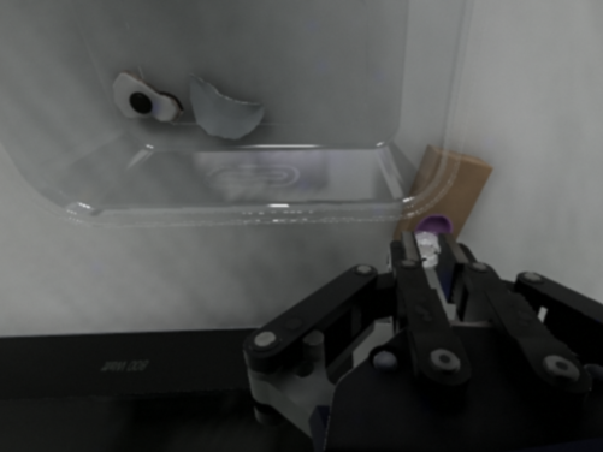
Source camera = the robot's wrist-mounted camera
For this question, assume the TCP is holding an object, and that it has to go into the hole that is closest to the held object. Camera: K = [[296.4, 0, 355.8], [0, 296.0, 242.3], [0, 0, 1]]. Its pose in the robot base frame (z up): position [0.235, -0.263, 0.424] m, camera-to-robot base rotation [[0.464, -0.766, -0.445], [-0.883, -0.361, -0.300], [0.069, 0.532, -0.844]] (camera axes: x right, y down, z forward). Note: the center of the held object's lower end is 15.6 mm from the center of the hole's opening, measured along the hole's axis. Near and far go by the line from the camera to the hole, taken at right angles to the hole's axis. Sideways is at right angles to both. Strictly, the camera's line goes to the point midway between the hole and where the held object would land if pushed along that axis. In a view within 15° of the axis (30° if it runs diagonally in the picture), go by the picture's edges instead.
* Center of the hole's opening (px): [433, 231]
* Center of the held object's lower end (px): [424, 243]
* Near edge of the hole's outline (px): [426, 218]
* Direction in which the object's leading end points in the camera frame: [0.14, -0.58, 0.80]
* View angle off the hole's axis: 35°
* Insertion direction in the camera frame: [-0.07, -0.53, 0.84]
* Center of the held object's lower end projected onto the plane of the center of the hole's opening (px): [418, 229]
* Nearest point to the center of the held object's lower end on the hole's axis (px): [441, 245]
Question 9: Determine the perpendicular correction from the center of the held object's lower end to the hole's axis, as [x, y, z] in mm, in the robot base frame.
[3.2, -9.3, 0.0]
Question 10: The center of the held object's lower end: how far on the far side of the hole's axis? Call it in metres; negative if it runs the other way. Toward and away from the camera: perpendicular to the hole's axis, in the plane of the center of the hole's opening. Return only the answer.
-0.006
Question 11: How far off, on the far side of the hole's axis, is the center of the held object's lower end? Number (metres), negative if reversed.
-0.006
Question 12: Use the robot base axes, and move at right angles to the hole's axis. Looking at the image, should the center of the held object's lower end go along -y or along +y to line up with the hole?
-y
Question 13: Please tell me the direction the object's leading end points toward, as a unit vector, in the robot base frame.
[0.15, -0.16, -0.98]
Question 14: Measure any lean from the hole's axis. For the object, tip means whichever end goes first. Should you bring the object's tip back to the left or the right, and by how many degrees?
The left, 12°
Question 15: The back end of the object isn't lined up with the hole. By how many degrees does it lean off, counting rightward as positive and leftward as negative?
-12°
